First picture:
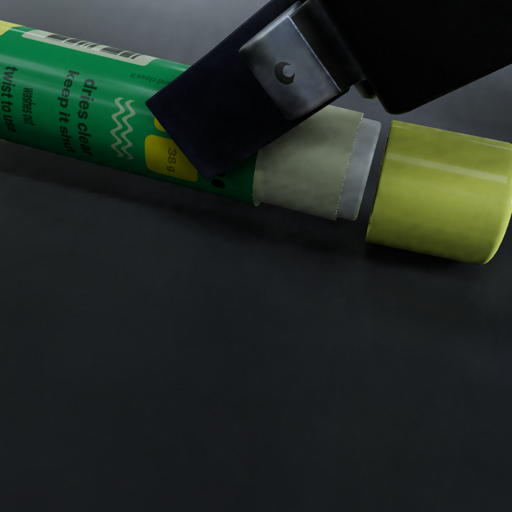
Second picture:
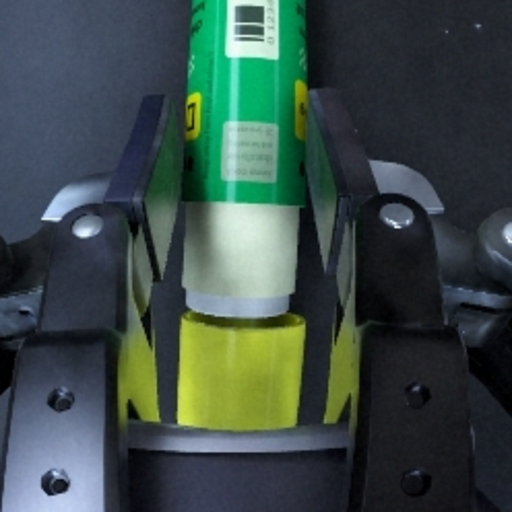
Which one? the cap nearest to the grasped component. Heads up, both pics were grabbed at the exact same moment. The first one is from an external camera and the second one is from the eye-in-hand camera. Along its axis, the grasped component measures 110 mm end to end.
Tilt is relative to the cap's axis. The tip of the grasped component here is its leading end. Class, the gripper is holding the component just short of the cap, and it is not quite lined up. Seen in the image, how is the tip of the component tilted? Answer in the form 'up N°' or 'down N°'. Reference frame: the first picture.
down 3°
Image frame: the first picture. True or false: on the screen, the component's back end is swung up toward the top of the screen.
True
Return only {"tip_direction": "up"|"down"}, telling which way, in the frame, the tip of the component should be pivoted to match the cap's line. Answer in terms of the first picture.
{"tip_direction": "up"}
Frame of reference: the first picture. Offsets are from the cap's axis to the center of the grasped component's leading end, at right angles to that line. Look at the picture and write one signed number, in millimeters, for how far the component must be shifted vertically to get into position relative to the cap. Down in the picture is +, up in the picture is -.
+2 mm
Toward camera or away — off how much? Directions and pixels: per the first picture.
2 mm toward the camera.
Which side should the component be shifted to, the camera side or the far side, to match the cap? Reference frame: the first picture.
The far side, 2 mm.
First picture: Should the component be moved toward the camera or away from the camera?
away from the camera
